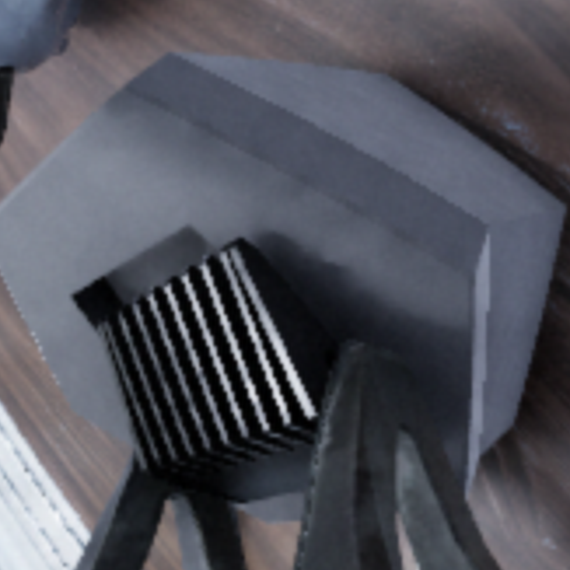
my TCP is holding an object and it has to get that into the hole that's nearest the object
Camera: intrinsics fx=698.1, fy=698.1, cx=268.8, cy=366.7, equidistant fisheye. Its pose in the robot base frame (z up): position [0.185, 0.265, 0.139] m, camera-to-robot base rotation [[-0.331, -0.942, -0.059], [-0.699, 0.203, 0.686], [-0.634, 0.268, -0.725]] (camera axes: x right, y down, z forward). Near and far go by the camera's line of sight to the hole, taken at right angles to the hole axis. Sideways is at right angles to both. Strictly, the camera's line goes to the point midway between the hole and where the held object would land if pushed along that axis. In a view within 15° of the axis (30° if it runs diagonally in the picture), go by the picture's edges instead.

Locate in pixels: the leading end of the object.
(255, 378)
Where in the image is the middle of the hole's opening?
(212, 364)
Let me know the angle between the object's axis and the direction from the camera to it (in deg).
48.1 deg
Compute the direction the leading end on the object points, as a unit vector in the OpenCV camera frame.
[0.36, -0.64, 0.68]
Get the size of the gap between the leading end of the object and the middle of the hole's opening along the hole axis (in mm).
5.0 mm
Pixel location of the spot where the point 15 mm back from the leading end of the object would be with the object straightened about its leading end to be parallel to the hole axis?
(222, 435)
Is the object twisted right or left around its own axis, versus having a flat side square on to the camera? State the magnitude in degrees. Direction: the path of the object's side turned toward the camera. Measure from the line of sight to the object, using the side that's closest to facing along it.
Right, 28.3 deg
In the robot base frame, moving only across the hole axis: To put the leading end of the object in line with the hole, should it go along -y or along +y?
+y
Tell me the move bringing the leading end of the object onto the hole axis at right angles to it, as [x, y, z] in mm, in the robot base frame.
[2.7, 13.6, 1.5]
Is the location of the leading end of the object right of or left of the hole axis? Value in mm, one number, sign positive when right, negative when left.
+9.0
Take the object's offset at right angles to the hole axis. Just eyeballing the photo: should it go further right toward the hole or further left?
It should go further left.
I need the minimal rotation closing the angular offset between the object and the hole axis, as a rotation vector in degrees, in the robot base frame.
[-5, -2, -3]
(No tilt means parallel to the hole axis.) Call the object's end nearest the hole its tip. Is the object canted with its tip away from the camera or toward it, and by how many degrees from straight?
Tip away from the camera, 5.9°
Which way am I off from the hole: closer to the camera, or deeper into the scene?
Closer to the camera.
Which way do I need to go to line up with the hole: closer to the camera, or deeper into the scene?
Deeper into the scene.
